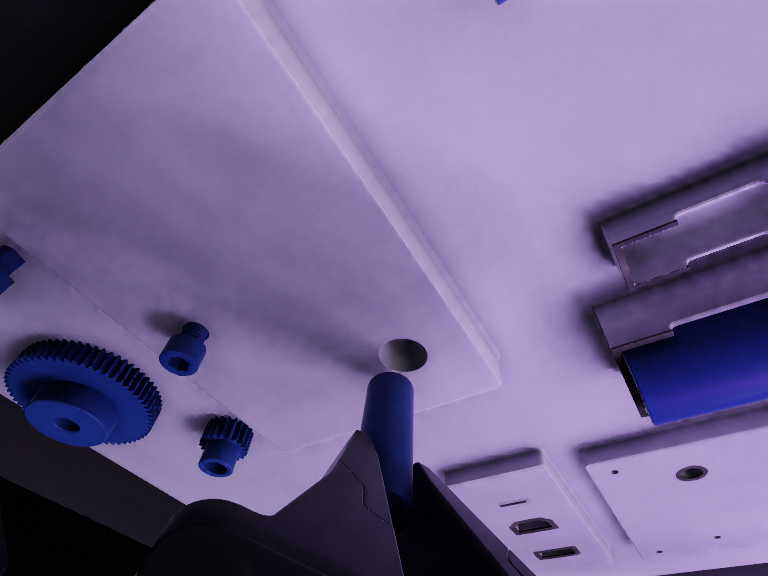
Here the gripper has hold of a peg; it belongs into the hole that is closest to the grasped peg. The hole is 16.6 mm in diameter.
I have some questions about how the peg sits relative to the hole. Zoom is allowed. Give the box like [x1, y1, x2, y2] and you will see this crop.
[250, 230, 530, 510]
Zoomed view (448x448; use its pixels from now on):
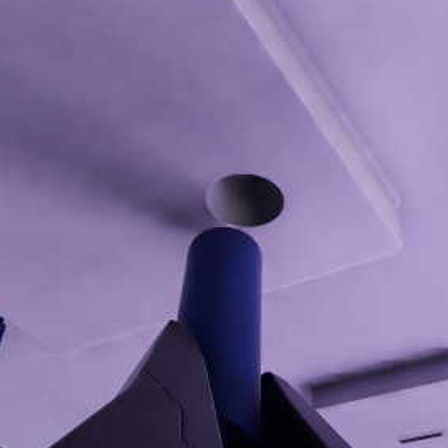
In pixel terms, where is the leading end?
(224, 256)
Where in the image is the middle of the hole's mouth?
(245, 201)
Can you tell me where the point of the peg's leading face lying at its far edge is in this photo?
(222, 286)
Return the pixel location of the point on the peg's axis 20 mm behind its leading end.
(218, 321)
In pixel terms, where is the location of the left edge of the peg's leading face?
(187, 253)
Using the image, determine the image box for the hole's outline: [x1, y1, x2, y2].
[206, 174, 283, 227]
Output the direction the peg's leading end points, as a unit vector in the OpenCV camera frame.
[0.07, -0.41, 0.91]
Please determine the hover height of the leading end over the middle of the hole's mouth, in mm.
10.2 mm
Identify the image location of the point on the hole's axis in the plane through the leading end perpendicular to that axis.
(242, 238)
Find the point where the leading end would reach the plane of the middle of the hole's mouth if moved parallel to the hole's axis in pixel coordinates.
(227, 220)
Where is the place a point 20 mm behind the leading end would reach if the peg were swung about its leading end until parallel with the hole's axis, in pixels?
(218, 340)
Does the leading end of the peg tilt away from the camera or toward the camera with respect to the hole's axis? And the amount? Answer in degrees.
away, 15°
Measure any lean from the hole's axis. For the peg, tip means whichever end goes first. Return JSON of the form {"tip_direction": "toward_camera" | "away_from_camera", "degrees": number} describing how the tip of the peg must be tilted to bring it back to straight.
{"tip_direction": "toward_camera", "degrees": 15}
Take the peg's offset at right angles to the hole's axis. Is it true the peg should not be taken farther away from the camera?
Yes
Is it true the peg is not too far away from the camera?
No
